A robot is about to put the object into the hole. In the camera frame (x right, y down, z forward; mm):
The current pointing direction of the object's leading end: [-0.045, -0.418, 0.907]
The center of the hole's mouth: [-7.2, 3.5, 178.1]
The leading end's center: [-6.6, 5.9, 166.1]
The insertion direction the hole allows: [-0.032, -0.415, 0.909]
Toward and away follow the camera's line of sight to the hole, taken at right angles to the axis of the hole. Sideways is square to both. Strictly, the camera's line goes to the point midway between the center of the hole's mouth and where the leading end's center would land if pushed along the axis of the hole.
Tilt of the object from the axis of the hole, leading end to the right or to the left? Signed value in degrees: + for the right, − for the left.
-1
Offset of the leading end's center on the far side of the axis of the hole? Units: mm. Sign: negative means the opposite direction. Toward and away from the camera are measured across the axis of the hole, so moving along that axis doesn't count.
-2.8
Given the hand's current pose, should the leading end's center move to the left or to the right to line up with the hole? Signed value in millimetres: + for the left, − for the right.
+0.2
